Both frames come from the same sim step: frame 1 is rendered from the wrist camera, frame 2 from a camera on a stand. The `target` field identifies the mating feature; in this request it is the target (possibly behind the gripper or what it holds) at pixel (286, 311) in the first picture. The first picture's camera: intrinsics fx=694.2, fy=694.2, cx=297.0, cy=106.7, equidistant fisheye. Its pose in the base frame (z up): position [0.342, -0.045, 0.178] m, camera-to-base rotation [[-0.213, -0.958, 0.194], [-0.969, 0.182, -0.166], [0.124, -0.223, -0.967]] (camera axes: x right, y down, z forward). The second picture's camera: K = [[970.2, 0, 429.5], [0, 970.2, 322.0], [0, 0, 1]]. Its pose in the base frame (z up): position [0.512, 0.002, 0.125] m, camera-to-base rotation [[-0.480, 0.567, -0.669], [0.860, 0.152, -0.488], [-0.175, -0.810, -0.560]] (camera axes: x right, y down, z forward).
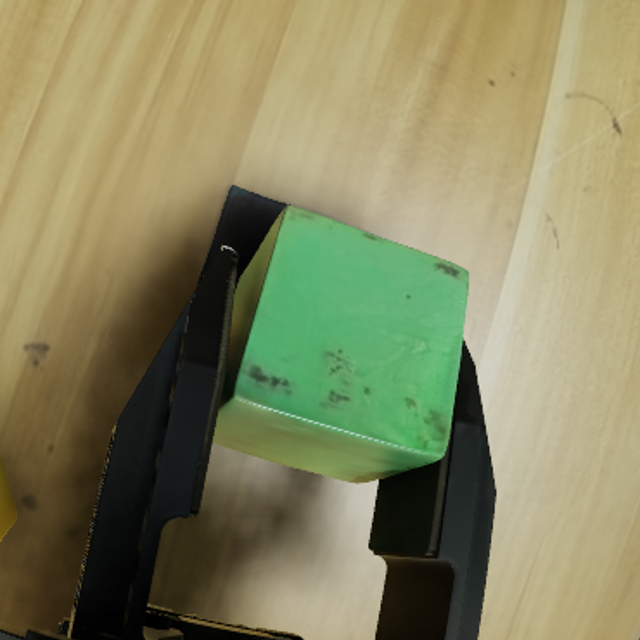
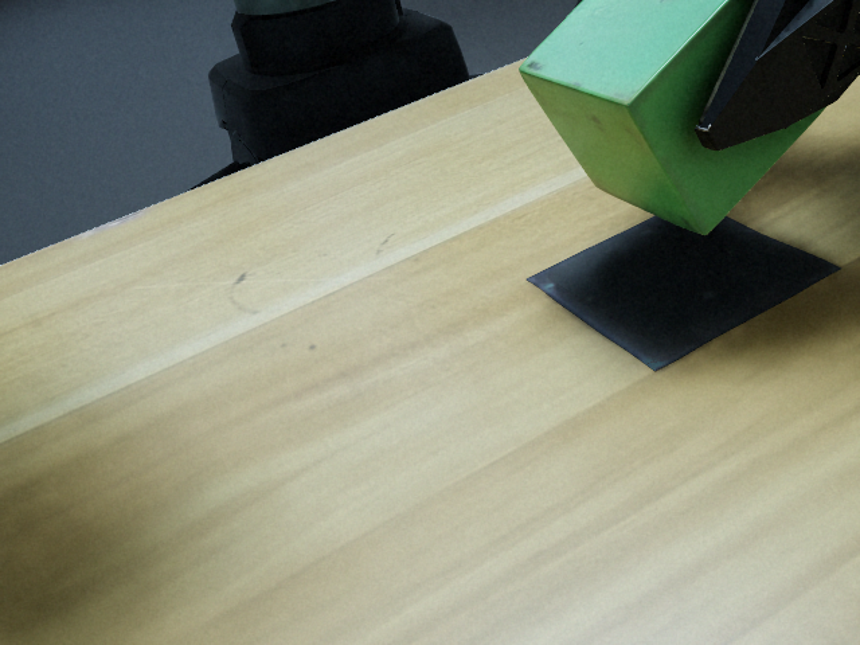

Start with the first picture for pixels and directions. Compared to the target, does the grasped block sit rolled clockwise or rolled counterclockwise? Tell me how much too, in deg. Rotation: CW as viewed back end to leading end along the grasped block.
clockwise, 1 degree
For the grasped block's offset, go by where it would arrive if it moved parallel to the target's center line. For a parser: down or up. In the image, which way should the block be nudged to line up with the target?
up
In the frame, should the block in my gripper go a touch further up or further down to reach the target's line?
up
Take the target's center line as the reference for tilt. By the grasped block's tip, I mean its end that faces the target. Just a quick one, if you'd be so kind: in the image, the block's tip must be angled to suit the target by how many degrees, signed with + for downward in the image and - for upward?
-23°
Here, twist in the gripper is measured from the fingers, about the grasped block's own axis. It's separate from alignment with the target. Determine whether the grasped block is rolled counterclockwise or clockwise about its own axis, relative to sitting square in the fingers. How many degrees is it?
clockwise, 3 degrees
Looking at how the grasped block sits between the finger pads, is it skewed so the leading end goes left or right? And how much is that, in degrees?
0 degrees
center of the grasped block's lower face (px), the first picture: (297, 381)
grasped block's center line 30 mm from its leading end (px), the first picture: (346, 343)
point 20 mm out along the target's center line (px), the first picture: (296, 317)
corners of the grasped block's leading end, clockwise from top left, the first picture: (238, 277), (390, 329), (360, 486), (189, 436)
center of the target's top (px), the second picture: (675, 274)
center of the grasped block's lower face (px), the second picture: (705, 150)
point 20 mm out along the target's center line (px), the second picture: (672, 199)
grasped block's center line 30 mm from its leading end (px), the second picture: (650, 52)
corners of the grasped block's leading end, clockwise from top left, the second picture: (704, 73), (831, 106), (705, 239), (594, 189)
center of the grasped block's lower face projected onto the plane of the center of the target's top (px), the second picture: (707, 245)
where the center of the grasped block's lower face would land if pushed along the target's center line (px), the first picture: (285, 365)
